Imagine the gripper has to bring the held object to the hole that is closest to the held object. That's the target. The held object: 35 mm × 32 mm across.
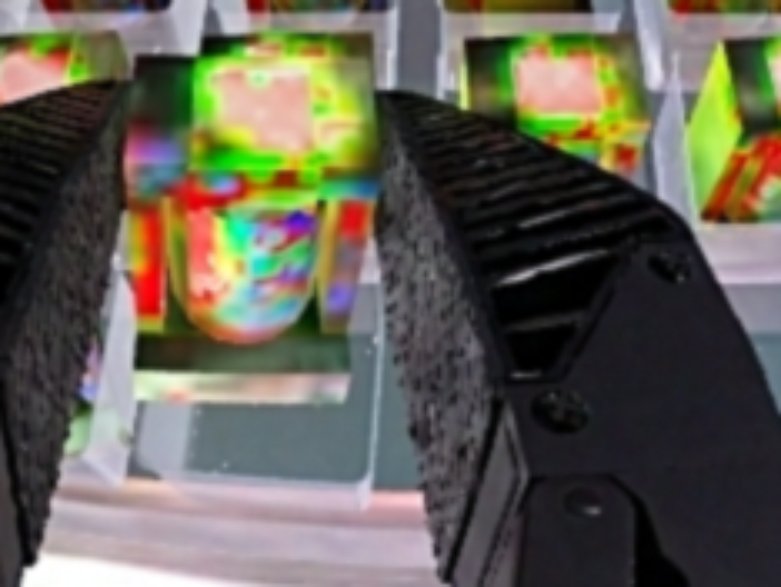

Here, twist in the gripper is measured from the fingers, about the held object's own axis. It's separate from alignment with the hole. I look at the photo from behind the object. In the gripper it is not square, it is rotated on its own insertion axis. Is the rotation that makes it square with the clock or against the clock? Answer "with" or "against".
with
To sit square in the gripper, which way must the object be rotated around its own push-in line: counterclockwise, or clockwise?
It must be rotated clockwise, by 2 degrees.
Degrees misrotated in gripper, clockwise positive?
-2°
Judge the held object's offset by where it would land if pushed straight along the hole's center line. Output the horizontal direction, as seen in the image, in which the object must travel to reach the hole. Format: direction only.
right
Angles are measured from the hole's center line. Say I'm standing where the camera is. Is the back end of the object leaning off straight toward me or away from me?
Away
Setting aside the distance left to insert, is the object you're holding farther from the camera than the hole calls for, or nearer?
Farther
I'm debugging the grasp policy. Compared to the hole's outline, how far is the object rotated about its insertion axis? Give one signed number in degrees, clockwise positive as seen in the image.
-8°
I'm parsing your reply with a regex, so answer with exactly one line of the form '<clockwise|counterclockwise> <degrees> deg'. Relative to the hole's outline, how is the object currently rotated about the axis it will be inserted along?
counterclockwise 8 deg
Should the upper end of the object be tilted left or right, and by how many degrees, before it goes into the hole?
Left, 13 degrees
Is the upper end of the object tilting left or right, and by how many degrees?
Right, 13 degrees
